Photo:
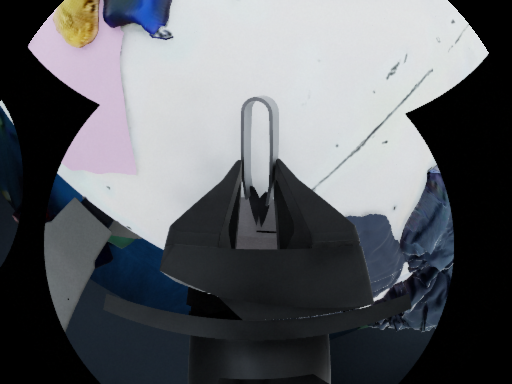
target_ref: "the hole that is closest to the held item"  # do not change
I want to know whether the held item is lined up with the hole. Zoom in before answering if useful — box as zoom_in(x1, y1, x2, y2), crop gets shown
zoom_in(210, 150, 310, 250)
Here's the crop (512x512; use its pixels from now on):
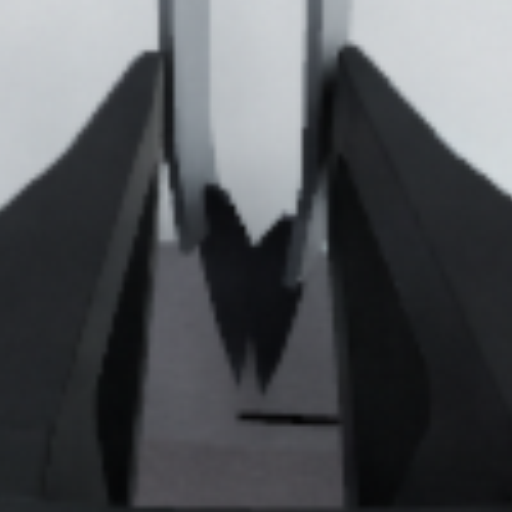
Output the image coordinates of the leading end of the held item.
(249, 394)
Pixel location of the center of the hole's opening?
(291, 419)
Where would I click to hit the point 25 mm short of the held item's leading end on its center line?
(252, 283)
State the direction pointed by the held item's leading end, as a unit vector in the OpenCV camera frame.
[0.00, 0.80, 0.59]
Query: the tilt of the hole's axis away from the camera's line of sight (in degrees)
45
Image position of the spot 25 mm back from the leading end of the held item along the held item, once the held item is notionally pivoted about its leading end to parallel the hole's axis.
(253, 277)
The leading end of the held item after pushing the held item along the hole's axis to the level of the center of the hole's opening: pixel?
(249, 419)
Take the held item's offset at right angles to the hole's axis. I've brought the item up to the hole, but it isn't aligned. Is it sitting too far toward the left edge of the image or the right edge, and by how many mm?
The left edge, 7.3 mm
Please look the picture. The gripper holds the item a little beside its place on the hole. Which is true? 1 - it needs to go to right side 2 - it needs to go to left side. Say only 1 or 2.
1
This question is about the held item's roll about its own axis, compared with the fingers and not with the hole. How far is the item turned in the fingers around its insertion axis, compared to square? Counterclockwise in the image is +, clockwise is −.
-33°
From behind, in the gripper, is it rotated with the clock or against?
with
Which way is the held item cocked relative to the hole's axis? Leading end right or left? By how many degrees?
0°
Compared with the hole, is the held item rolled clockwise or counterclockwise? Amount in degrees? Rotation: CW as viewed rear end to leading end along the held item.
27° clockwise
